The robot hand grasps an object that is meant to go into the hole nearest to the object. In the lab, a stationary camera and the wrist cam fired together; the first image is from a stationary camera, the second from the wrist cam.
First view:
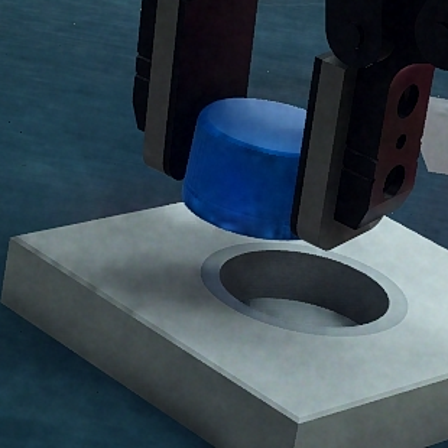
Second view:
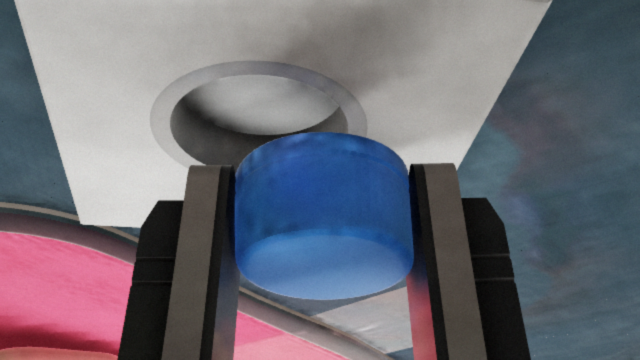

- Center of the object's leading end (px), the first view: (258, 209)
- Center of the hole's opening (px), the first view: (304, 287)
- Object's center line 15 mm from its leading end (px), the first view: (273, 136)
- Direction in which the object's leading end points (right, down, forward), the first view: [-0.18, 0.91, 0.37]
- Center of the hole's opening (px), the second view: (260, 131)
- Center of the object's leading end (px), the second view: (322, 178)
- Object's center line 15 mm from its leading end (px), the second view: (323, 257)
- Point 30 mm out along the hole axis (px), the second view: (254, 281)
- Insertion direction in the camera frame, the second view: [-0.01, -0.86, 0.52]
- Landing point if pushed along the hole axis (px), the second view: (321, 119)
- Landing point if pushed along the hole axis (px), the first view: (247, 268)
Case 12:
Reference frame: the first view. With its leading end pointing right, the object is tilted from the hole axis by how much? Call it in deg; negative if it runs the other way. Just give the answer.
-0.5
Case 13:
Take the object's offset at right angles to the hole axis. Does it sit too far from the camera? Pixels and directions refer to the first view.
Yes.
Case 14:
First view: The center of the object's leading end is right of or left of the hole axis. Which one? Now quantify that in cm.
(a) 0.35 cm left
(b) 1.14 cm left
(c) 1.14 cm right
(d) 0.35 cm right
b
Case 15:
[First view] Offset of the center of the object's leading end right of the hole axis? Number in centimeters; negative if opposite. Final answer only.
-1.14
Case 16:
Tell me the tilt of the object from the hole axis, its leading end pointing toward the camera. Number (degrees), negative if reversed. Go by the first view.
+0.4
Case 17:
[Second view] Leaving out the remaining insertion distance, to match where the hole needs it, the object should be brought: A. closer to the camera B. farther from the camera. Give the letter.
B
